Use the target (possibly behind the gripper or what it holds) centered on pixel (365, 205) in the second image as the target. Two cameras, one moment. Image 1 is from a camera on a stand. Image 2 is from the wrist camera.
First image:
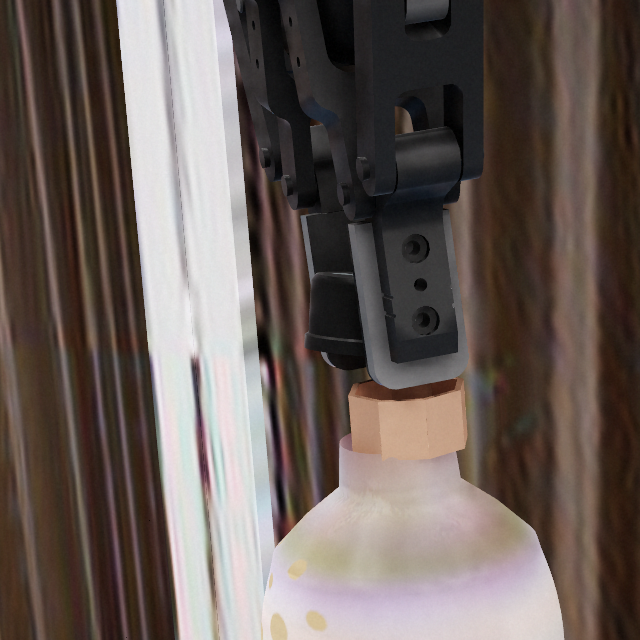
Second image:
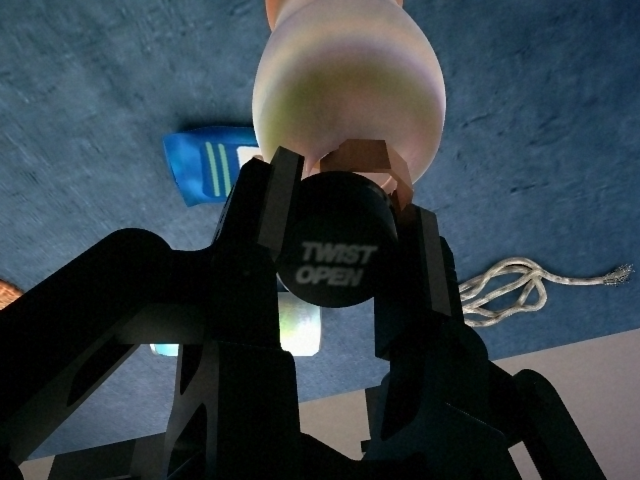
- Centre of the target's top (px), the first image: (406, 386)
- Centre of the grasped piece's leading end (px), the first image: (375, 350)
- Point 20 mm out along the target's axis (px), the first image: (400, 301)
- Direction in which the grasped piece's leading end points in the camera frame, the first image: [-0.05, 1.00, 0.08]
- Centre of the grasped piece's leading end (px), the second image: (335, 225)
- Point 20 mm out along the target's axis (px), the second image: (373, 257)
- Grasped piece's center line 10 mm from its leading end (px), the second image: (336, 246)
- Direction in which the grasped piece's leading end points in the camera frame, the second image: [-0.02, -0.55, 0.83]
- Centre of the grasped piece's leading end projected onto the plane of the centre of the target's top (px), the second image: (333, 207)
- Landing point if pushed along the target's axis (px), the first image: (377, 382)
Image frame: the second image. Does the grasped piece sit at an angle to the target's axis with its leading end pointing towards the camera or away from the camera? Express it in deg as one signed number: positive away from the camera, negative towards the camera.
11
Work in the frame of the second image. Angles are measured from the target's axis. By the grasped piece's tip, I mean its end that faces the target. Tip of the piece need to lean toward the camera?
Yes
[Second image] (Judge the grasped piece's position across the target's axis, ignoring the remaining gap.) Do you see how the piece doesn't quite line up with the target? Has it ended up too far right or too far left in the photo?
It's ended up too far left.
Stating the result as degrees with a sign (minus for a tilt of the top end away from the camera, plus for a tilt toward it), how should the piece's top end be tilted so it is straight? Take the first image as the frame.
+8°
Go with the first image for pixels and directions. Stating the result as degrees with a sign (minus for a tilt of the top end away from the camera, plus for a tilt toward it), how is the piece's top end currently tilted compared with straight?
-8°
